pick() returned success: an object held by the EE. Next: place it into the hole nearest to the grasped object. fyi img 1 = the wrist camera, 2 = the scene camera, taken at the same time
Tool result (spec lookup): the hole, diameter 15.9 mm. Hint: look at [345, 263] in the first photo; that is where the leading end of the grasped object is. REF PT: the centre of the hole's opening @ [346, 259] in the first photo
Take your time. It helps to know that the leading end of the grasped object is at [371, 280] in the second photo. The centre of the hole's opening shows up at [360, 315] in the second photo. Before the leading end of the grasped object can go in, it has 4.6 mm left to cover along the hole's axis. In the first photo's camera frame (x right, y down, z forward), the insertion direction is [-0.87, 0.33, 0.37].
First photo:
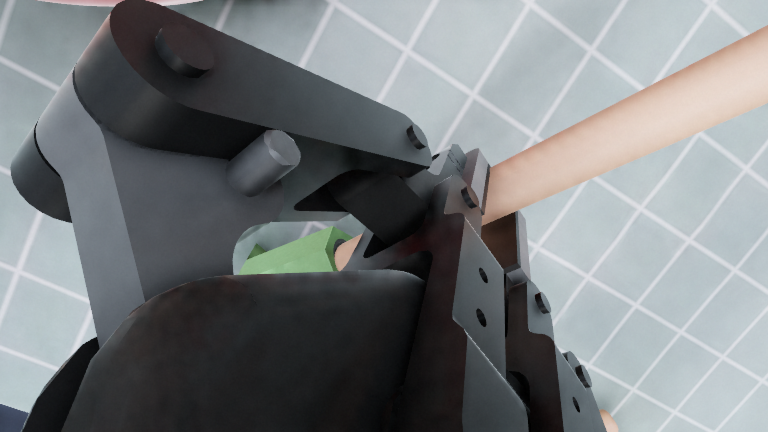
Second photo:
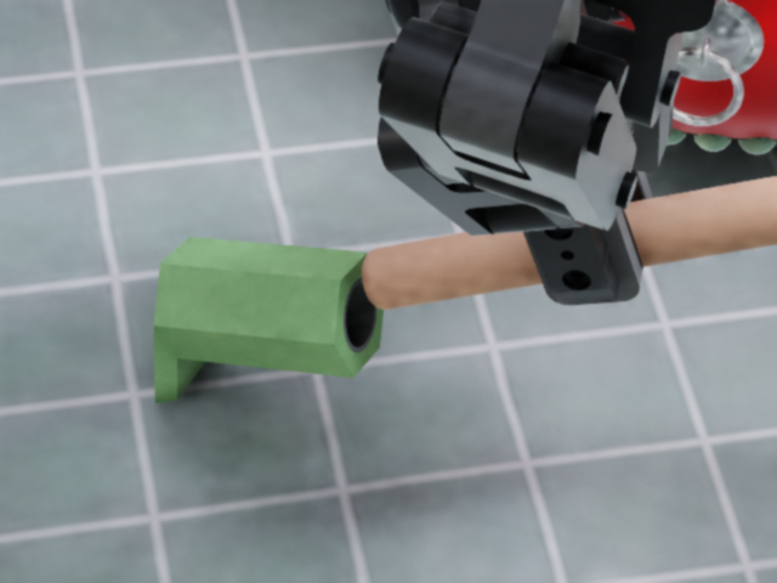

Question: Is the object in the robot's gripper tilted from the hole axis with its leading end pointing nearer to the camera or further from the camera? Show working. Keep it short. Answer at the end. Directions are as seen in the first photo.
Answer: If it were straight, the object would be seen about 61° from end-on
It's seen about 48° from end-on
Its rear end leans 61 - 48 = 13° nearer to the camera, so its leading end points further from the camera
So: further

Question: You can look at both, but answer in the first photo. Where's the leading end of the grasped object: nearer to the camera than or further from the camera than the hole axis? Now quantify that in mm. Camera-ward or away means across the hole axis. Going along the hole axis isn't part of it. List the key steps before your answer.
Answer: The first photo: leading end at [345, 263], hole at [346, 259]
The second photo: leading end at [371, 280], hole at [360, 315]
Let g be the gap along the axis, d the offset away from the first photo's camera, and s the offset downward in the first photo
s ≈ 1.5 mm
In the first photo it looks -0.8 mm out along the axis: 0.88 g + 0.48 d = -0.8
In the second photo it looks -8.5 mm across the axis (down is positive): 0.91 d + 0.42 s = -8.5
Solving: g = 4.6 mm, d = -10.0 mm
So: nearer, 10.0 mm

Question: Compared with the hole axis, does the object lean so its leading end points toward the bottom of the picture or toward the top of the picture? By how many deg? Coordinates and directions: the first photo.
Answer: down, 4 deg

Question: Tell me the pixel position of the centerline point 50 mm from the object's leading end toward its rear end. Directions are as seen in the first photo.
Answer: [448, 215]

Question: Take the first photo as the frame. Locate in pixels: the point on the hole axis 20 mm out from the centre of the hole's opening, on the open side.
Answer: [386, 244]

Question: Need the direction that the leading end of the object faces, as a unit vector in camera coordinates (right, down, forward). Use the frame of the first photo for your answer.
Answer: [-0.73, 0.38, 0.56]

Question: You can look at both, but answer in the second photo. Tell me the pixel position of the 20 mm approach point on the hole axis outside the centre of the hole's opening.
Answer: [435, 322]

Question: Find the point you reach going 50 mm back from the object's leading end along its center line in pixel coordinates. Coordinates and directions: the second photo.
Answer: [562, 247]

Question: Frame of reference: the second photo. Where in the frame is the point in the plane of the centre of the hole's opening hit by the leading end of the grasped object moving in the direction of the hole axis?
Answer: [354, 279]

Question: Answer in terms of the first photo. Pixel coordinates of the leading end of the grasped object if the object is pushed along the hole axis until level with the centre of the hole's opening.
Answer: [335, 266]

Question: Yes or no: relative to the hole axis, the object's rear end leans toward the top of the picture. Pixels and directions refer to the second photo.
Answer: yes

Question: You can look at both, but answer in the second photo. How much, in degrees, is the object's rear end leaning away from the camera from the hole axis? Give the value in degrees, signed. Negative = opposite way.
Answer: -1
